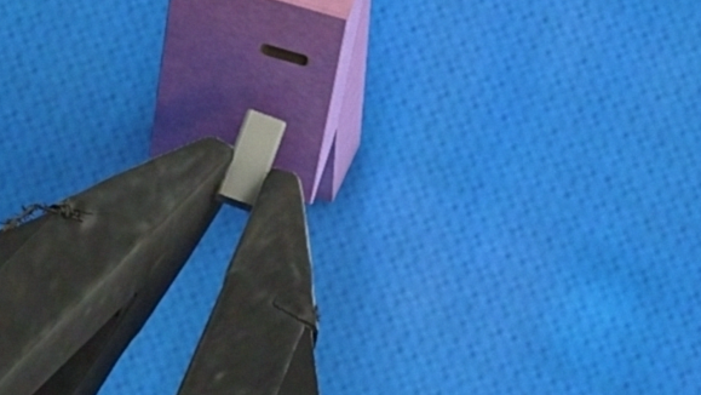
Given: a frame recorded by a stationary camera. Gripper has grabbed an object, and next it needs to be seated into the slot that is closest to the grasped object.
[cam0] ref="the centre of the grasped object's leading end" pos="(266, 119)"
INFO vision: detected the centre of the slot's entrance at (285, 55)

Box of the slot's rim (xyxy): [262, 44, 307, 65]
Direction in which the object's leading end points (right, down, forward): [0.25, -0.79, 0.56]
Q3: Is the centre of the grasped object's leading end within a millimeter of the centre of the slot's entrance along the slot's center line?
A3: No
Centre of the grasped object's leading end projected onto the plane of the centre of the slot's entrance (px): (282, 69)
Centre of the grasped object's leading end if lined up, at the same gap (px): (268, 104)
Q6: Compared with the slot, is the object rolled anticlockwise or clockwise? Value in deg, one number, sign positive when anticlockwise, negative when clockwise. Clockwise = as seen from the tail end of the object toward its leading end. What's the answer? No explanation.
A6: -6
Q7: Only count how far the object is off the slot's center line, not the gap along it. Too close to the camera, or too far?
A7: Too far.
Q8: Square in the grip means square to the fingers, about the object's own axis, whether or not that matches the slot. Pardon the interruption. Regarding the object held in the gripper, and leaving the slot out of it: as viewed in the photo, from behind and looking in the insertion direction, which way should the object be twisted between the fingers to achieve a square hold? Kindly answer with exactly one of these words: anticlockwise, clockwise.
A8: anticlockwise
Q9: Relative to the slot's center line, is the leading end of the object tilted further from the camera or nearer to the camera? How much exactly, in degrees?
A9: 1° further
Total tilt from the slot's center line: 1°
